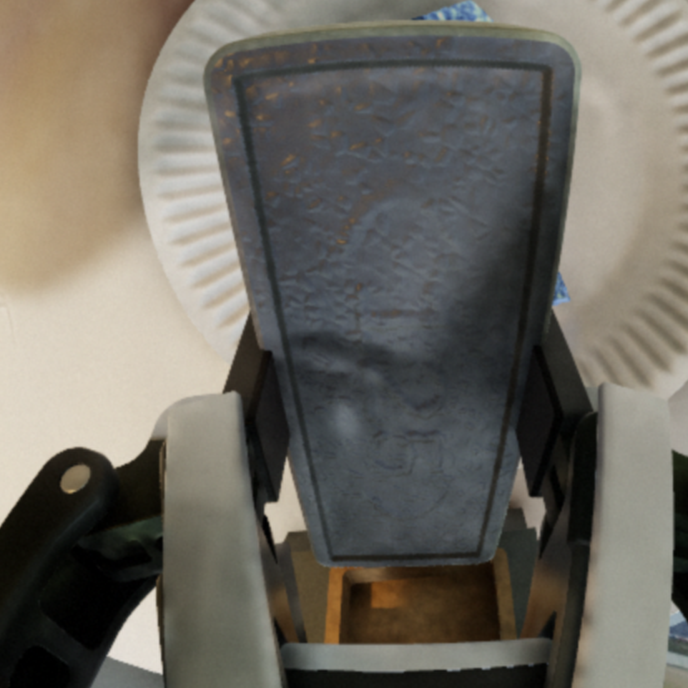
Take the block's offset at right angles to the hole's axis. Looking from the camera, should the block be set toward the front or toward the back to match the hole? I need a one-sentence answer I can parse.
It should be set toward the front.
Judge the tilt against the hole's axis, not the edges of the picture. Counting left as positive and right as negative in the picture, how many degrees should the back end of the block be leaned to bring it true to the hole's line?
10°
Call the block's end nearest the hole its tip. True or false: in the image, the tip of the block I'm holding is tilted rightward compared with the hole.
False
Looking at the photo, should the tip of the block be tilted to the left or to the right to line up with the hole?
To the right.
